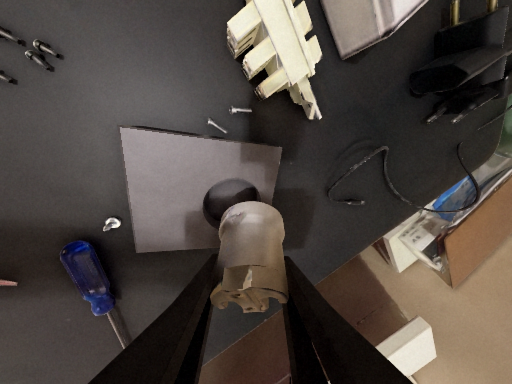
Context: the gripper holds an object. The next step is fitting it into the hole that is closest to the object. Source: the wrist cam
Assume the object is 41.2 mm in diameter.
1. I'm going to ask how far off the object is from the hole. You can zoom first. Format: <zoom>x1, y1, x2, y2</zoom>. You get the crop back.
<zoom>140, 150, 330, 340</zoom>
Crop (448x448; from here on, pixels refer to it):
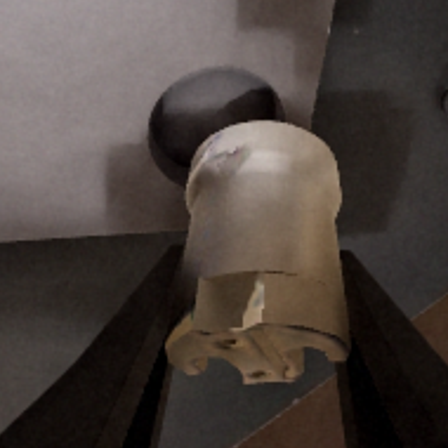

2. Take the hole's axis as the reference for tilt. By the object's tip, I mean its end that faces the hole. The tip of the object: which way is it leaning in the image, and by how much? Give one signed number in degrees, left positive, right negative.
-18°

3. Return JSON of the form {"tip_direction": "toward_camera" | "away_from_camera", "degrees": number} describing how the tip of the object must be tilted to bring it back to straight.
{"tip_direction": "away_from_camera", "degrees": 12}

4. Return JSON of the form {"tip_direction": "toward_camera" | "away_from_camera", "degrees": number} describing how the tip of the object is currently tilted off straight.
{"tip_direction": "toward_camera", "degrees": 12}

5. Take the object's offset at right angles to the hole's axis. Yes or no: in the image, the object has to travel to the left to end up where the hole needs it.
Yes

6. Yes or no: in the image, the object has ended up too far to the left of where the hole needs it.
No

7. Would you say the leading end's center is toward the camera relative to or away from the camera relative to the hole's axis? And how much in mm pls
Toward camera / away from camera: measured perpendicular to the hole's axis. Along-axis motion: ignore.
Away, 9.9 mm

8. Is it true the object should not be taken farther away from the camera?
Yes
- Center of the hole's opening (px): [220, 133]
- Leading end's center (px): [264, 173]
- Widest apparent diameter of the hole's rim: 141 px
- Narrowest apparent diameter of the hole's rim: 124 px
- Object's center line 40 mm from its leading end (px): [260, 333]
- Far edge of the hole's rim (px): [240, 187]
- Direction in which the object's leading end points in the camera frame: [0.00, -0.62, 0.78]
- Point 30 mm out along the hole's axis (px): [237, 193]
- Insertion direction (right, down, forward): [-0.26, -0.36, 0.89]
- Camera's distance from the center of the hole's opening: 11.0 cm
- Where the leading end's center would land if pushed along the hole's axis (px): [254, 150]
